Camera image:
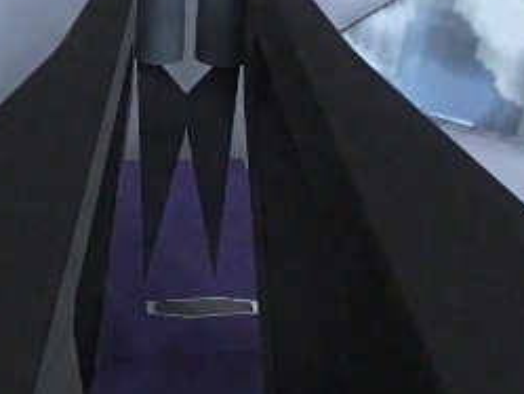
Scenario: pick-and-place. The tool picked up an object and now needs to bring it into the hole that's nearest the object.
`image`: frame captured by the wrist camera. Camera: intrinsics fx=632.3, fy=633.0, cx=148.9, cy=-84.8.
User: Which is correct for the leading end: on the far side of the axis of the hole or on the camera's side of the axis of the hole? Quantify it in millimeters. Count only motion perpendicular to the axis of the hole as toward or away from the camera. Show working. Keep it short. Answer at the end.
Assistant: Leading end at (179, 282), hole at (203, 307)
Gap along the axis ≈ 2.6 mm
Pushed straight in, it lands at (178, 296)
Its miss has a component of 8.5 px away from the camera
Scale that way ≈ 4.02 px/mm
Offset = 8.5 / 4.02 = 2.1 mm
=> Far side, 2.1 mm

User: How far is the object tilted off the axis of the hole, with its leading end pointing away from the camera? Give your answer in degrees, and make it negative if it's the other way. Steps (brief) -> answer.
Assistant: Leading end at (179, 282)
50 mm back along its center line: (190, 12)
If it were straight, that would be at (190, 14)
The difference has a component of 2.5 px away from the camera
At about 1.59 px/mm, that's 2.5 / 1.59 = 1.6 mm
Its back end leans asin(1.6 / 50) = 2° that way, so its leading end points towards the camera
=> -2

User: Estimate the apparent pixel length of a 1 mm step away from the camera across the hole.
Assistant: 4.1

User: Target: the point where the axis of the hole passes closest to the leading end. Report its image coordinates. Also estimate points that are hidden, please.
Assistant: (204, 293)
